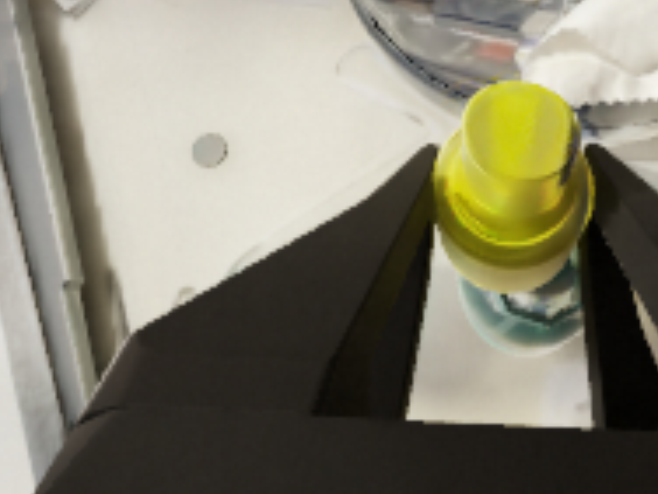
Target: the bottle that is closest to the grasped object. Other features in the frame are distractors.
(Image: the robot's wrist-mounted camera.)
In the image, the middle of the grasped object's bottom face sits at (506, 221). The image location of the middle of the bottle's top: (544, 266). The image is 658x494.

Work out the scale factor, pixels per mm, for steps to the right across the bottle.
4.7
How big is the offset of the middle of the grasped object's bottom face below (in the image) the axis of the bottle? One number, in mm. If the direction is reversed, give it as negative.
-8.1
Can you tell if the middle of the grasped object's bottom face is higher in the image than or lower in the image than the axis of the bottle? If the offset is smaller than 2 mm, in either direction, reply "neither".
higher
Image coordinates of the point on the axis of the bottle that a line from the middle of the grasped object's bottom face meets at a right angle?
(548, 262)
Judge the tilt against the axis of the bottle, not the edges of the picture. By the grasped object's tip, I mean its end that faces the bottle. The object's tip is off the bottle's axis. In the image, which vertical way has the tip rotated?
Down
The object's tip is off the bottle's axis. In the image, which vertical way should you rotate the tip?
Up
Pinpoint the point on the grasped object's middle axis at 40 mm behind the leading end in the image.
(517, 152)
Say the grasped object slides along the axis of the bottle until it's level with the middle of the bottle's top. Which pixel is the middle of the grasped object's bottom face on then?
(504, 227)
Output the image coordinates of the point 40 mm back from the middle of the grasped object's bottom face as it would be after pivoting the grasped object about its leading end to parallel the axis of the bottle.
(519, 177)
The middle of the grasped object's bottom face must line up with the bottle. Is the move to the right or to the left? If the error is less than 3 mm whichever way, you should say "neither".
right
